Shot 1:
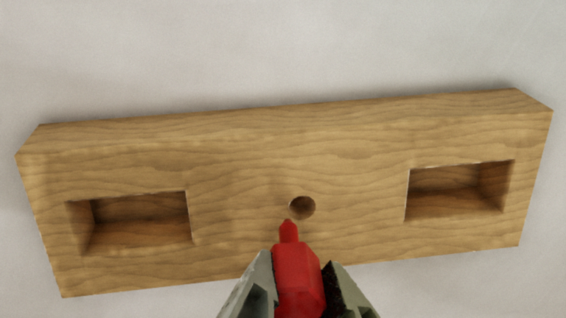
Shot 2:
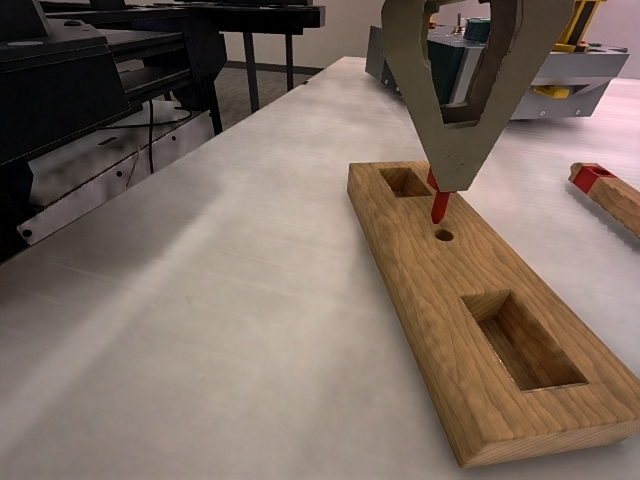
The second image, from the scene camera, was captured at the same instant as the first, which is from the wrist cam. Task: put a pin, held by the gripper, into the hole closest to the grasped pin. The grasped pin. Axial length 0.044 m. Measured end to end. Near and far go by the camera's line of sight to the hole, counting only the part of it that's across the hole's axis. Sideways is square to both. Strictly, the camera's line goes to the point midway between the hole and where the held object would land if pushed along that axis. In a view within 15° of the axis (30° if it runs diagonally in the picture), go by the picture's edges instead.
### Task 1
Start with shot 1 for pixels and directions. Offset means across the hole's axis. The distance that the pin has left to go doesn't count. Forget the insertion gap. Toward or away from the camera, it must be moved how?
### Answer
Toward the camera
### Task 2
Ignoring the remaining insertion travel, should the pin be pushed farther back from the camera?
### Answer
No.
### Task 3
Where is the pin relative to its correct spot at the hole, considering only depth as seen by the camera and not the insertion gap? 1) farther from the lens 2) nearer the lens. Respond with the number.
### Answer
1
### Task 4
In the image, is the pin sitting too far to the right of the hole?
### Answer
No
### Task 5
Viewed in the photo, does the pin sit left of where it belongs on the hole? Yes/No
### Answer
Yes
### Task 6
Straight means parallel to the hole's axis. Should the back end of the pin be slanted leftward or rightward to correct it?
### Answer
It should be slanted rightward.
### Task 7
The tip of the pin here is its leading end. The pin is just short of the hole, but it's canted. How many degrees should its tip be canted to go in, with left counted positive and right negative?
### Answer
+5°
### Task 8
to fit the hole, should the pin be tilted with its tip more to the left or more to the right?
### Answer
left
